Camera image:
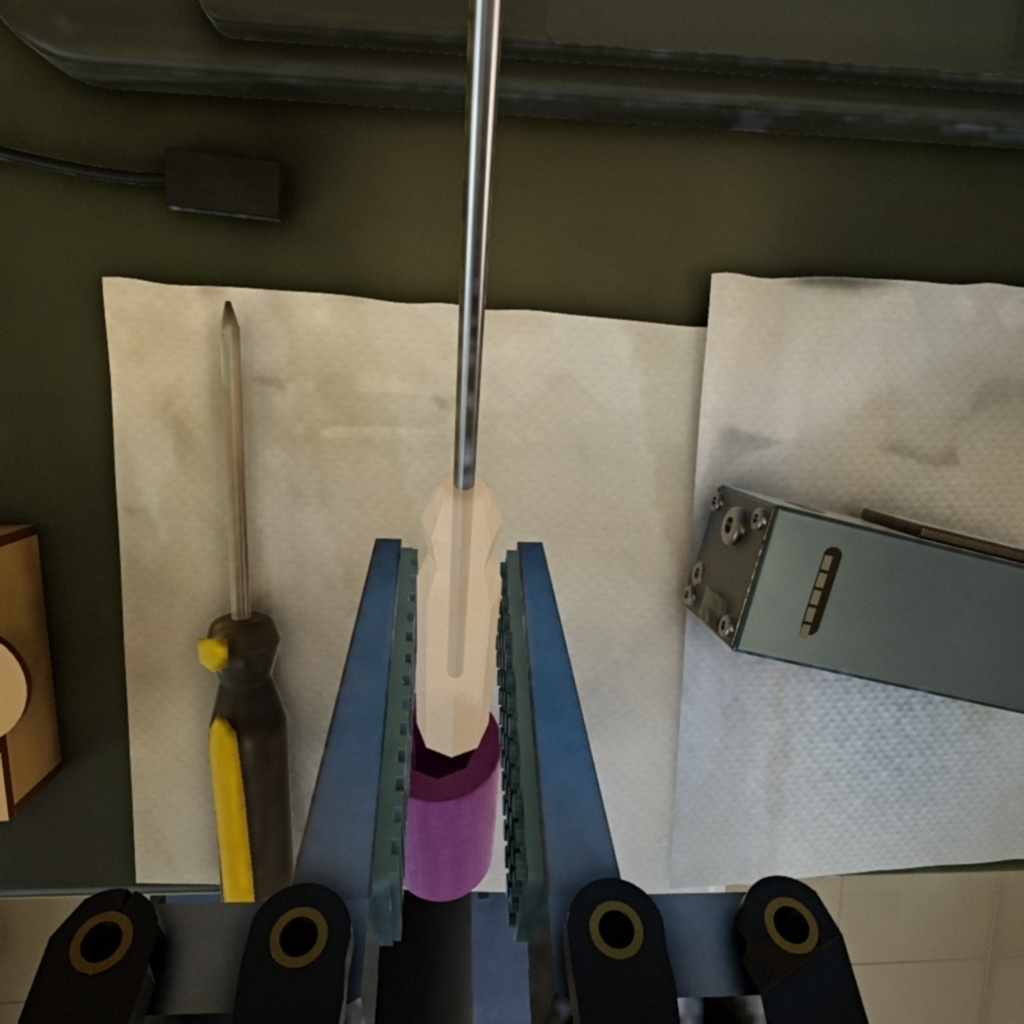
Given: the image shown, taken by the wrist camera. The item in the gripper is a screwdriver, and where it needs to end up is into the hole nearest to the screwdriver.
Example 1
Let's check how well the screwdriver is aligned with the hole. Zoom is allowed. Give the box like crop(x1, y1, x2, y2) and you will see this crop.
crop(280, 530, 590, 840)
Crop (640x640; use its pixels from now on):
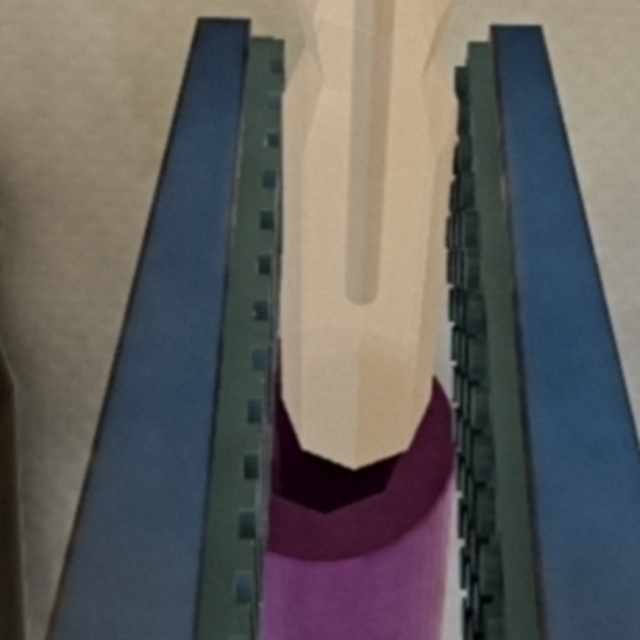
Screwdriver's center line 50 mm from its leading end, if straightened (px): (352, 109)
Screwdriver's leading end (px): (355, 407)
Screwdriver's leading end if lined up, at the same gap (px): (326, 403)
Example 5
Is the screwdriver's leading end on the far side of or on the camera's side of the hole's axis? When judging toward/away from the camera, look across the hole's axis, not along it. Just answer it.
Camera's side
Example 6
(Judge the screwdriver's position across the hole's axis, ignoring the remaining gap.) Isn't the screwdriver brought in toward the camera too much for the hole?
Yes
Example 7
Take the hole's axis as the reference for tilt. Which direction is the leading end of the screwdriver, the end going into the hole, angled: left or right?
left
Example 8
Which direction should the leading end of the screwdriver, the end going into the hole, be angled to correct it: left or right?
right
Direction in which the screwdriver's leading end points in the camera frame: [-0.08, 0.72, 0.69]
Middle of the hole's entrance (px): (327, 437)
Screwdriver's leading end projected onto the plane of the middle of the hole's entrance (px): (356, 441)
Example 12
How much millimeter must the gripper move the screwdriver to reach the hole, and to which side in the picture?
3.2 mm to the left
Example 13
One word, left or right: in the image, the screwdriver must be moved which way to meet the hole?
left
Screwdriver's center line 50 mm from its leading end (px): (370, 109)
